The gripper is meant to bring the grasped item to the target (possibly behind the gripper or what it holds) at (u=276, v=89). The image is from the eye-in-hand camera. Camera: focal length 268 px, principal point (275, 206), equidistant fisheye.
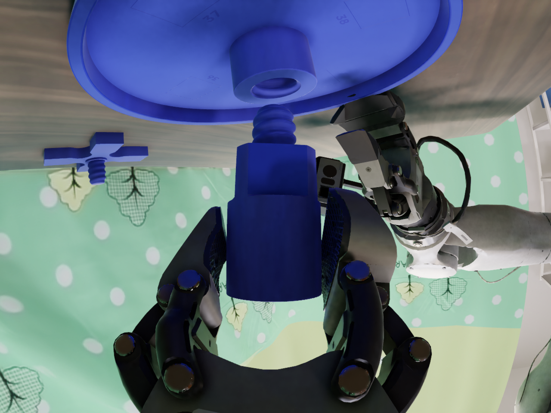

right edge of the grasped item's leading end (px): (291, 111)

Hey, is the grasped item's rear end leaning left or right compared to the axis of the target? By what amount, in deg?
7 degrees left

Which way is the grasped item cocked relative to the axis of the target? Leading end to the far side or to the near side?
far side

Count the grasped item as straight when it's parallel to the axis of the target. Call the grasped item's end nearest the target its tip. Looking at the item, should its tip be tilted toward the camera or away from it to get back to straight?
toward

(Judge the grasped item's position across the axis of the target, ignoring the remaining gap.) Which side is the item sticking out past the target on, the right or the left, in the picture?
left
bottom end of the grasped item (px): (274, 112)
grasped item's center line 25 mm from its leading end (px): (273, 156)
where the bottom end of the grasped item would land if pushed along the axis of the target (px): (270, 92)
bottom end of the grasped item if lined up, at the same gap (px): (279, 109)
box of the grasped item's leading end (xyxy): [257, 103, 290, 120]
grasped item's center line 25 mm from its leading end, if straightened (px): (281, 158)
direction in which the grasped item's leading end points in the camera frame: [0.00, -0.98, 0.18]
